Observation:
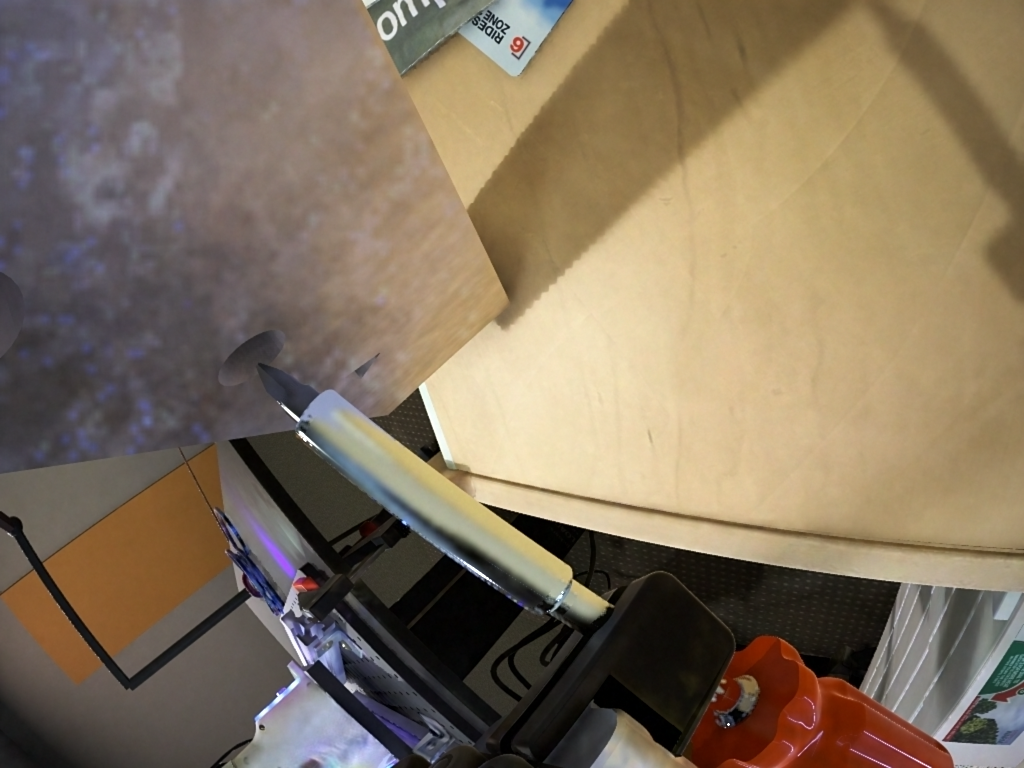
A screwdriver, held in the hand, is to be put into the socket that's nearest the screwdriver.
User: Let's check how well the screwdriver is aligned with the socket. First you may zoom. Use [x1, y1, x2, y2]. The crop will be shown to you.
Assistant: [150, 290, 380, 520]
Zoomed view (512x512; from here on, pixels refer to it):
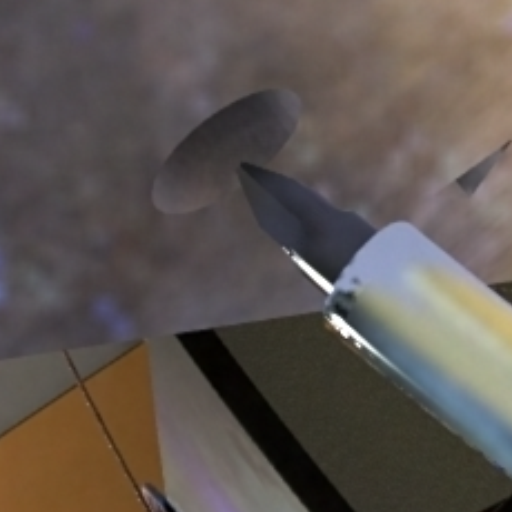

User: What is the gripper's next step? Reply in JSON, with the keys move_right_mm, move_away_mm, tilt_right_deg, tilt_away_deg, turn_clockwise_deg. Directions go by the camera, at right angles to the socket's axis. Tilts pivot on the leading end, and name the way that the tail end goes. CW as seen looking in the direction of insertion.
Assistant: {"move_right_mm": -0.2, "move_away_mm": 0.3, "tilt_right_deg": -12, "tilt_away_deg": 2, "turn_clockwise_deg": 0}

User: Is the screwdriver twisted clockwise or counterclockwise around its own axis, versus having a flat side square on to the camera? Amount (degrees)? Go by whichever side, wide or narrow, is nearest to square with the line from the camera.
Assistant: counterclockwise, 8°
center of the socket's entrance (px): [227, 152]
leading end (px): [240, 166]
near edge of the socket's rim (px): [205, 120]
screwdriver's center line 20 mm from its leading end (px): [441, 336]
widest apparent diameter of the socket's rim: 180 px
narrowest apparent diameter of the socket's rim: 74 px
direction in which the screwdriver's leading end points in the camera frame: [-0.80, -0.60, 0.00]
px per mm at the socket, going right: 13.2
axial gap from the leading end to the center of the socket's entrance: 1.6 mm
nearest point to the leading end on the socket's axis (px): [239, 169]
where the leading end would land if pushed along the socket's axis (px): [229, 150]
